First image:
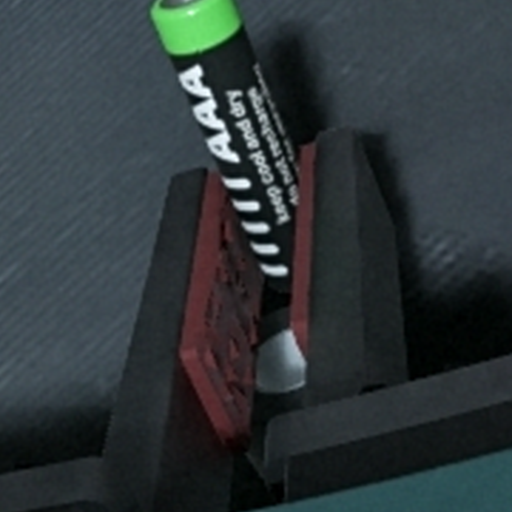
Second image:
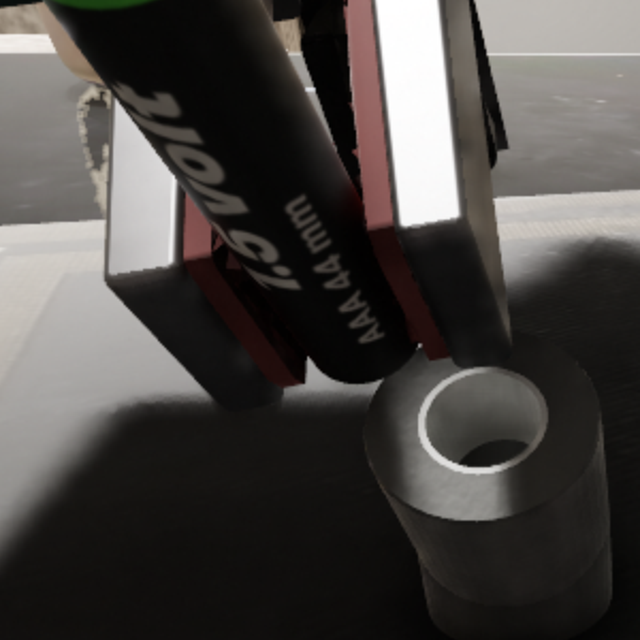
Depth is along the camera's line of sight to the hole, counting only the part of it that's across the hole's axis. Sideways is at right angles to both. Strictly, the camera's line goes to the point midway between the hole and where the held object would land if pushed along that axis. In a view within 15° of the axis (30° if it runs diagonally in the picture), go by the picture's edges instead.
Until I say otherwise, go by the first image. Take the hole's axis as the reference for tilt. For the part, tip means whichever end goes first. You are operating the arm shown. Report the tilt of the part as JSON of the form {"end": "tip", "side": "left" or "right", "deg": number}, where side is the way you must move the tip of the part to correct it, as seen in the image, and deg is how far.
{"end": "tip", "side": "right", "deg": 5}
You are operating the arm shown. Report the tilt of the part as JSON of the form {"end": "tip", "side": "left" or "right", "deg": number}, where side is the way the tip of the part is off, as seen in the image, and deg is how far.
{"end": "tip", "side": "left", "deg": 5}
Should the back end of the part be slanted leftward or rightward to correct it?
It should be slanted leftward.
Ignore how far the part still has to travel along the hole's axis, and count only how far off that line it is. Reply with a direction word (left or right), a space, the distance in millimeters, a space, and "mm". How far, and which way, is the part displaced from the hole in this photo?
right 7.5 mm
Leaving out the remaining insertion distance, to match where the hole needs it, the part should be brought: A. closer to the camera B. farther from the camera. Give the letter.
B
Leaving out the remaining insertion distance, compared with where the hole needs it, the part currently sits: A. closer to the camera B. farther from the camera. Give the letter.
A
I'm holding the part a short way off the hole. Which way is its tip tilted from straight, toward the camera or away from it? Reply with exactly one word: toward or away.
toward
